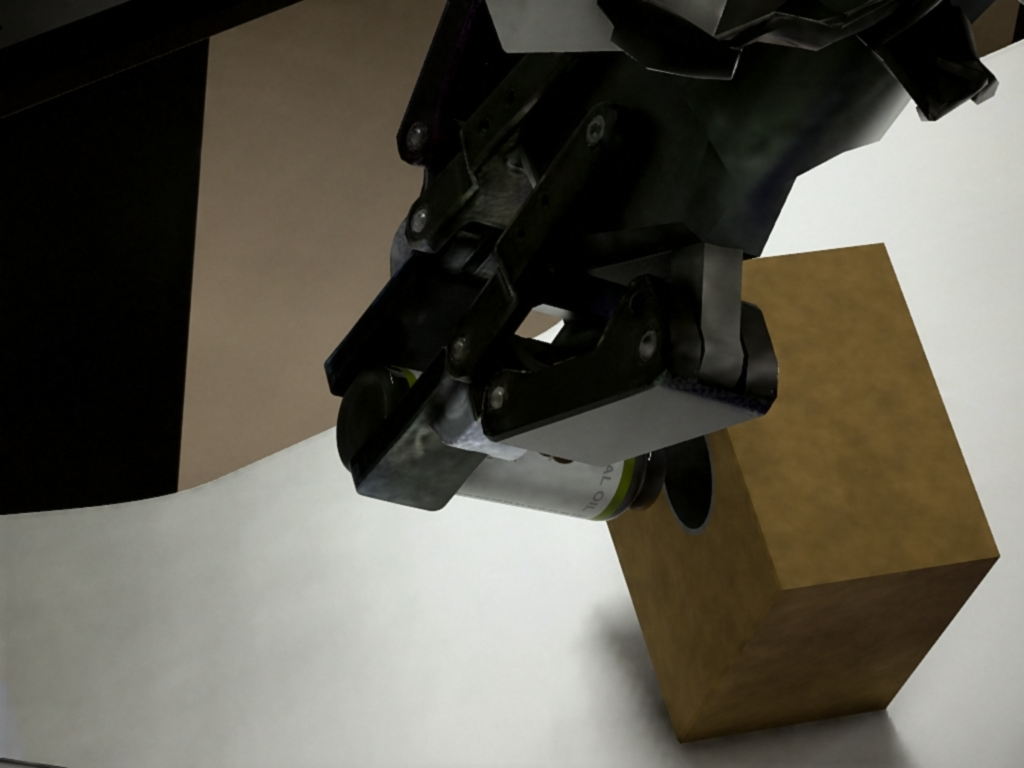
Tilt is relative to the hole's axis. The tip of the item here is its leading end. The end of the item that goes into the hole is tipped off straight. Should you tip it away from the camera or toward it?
toward

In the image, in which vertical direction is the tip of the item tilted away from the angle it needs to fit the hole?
Down

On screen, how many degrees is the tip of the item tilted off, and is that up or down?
16°, down

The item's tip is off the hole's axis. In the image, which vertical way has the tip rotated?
Down
